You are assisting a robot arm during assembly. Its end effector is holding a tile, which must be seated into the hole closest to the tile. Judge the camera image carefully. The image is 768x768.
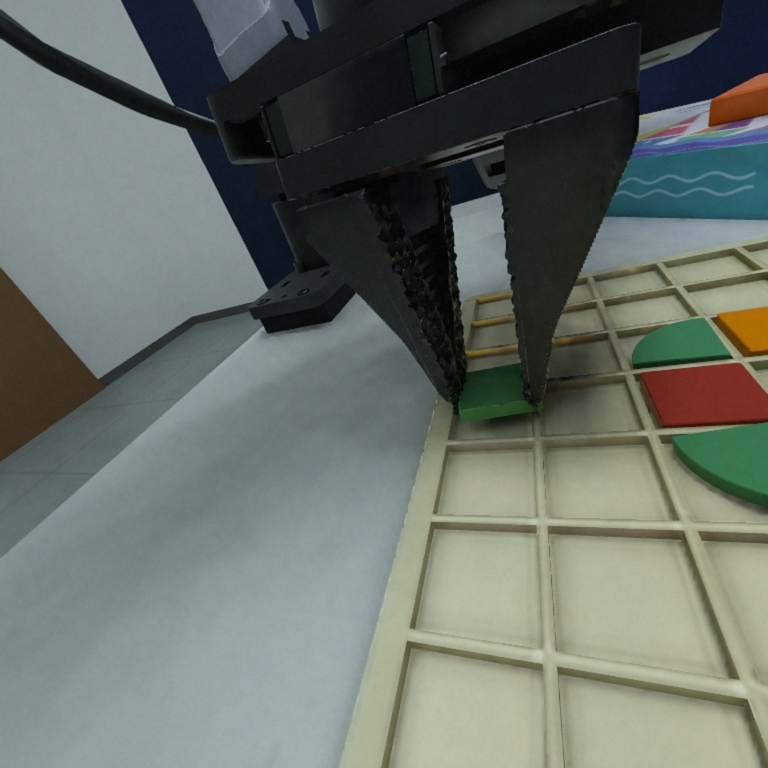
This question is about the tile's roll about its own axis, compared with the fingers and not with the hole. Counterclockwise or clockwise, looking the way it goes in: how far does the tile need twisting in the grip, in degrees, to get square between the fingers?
clockwise, 17.9 degrees
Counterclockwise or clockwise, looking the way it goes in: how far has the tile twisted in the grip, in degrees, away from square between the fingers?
counterclockwise, 17.9 degrees
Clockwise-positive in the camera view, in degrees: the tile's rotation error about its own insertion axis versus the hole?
-11.8°
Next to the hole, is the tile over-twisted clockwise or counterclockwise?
counterclockwise
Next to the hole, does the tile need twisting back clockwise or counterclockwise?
clockwise
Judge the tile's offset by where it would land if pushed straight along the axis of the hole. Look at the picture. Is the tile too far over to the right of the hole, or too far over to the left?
right
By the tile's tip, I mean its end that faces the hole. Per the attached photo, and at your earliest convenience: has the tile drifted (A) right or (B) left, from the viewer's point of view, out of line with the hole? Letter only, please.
A
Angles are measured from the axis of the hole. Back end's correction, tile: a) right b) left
b
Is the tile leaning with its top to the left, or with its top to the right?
Top to the right
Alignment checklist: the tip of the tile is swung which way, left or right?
left
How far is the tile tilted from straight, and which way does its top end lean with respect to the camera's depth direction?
4.6 degrees, top end away from the camera
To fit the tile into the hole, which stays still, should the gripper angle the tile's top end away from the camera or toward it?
Angle the top end 4.6 degrees toward the camera.
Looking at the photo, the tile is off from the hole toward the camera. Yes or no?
No
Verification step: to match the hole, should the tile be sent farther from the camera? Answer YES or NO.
NO
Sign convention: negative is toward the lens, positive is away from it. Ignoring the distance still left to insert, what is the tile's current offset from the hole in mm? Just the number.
3.3
